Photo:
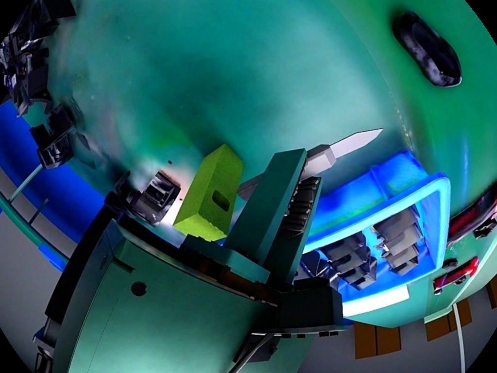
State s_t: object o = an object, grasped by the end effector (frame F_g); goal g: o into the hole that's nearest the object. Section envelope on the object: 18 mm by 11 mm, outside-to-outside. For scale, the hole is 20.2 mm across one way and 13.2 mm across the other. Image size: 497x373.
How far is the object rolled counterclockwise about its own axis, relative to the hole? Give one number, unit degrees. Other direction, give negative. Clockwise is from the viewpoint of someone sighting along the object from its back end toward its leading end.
+10.5

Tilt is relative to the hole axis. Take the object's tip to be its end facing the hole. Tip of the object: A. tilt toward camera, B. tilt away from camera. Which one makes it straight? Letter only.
B

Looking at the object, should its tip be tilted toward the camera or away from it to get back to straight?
away
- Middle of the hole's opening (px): x=221, y=200
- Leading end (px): x=242, y=195
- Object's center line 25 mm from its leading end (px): x=269, y=182
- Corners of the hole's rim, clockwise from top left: x=214, y=188, x=230, y=202, x=227, y=213, x=211, y=199
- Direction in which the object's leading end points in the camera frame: [-0.81, 0.39, 0.44]
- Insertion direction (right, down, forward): [-0.78, 0.39, 0.49]
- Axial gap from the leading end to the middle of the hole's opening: 22 mm
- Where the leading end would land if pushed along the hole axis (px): x=222, y=204
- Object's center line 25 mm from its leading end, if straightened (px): x=268, y=182
